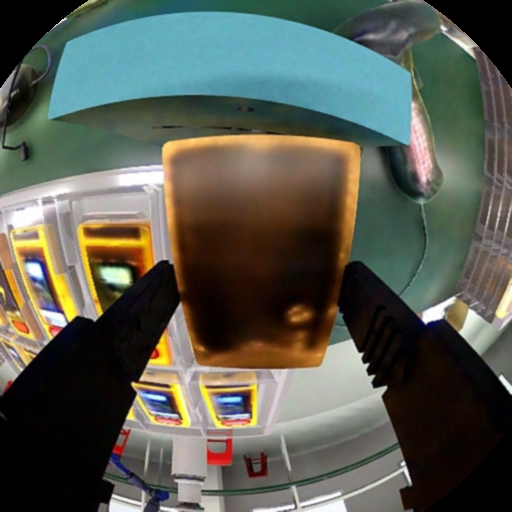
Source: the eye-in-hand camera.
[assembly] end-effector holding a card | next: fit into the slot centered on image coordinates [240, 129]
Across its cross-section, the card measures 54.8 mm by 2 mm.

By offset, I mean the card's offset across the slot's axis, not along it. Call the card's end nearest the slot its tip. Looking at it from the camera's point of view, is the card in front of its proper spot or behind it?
front

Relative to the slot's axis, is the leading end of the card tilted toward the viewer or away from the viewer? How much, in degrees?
toward, 1 degree

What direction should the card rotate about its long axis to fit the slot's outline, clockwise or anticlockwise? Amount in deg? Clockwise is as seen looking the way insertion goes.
clockwise, 9 degrees

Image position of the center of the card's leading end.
(261, 135)

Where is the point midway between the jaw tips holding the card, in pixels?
(260, 283)

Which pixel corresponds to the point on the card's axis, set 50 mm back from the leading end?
(260, 299)

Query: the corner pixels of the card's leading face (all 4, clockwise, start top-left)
(162, 142), (360, 143), (357, 144), (165, 143)

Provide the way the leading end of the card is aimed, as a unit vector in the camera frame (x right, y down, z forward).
[0.00, -0.92, -0.39]

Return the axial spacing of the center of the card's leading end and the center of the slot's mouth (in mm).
4.9 mm

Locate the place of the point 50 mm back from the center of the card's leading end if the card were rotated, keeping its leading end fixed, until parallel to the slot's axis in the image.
(244, 300)

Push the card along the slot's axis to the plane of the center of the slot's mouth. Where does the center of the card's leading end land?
(263, 118)

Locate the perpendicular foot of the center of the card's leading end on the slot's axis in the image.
(238, 142)
